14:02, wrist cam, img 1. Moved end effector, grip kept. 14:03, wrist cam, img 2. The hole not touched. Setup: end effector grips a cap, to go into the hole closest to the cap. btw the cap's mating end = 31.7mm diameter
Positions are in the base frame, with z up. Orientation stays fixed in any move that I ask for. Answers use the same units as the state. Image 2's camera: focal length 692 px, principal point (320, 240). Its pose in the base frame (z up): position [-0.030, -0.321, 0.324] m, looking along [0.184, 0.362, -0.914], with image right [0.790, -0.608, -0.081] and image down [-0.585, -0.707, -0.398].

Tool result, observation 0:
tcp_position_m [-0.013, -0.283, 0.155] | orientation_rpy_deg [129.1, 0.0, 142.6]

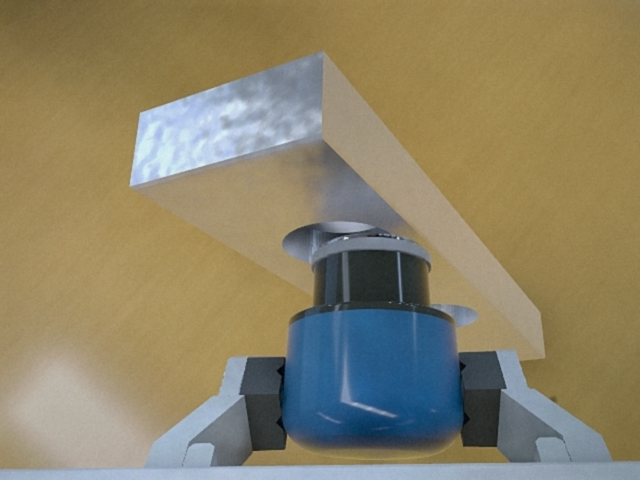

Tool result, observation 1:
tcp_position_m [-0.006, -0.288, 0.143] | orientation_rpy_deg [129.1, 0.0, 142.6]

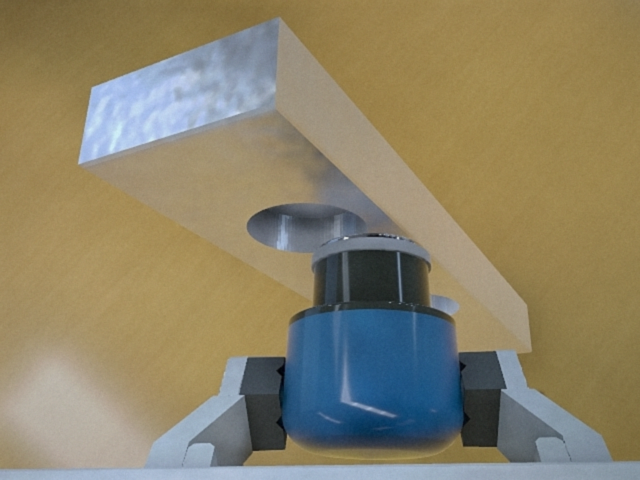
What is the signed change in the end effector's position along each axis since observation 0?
[0.007, -0.005, -0.012]
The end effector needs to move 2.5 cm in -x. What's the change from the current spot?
[-0.025, 0.000, 0.000]
